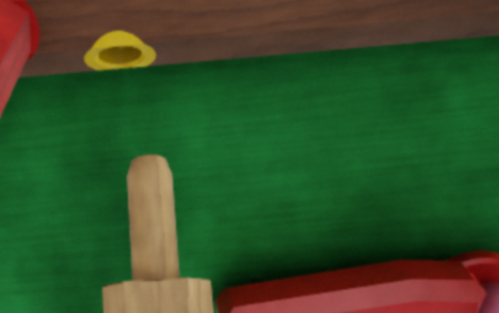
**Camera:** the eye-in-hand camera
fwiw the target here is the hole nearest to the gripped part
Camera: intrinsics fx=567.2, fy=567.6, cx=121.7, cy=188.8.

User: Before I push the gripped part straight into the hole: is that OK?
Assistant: No. Swing the gripped part's tail end 4 degrees to the far side, pivoting on its leading end. Move the gripped part 4 mm left and 4 mm to the far side. Then push it straight in.
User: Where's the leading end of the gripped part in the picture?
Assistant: x=148, y=159
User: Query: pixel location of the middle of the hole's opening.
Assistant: x=120, y=57
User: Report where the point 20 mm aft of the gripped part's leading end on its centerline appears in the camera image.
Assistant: x=155, y=271
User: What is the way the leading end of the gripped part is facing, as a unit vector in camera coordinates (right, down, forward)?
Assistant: [-0.05, -0.96, 0.27]
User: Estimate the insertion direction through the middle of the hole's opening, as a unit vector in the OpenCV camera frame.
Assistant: [-0.05, -0.98, 0.20]
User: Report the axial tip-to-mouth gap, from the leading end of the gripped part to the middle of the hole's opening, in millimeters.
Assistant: 22 mm
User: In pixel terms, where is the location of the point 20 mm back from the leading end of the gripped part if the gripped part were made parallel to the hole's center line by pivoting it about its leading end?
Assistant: x=155, y=272
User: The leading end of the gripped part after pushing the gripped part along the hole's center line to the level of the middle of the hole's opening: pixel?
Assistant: x=141, y=46
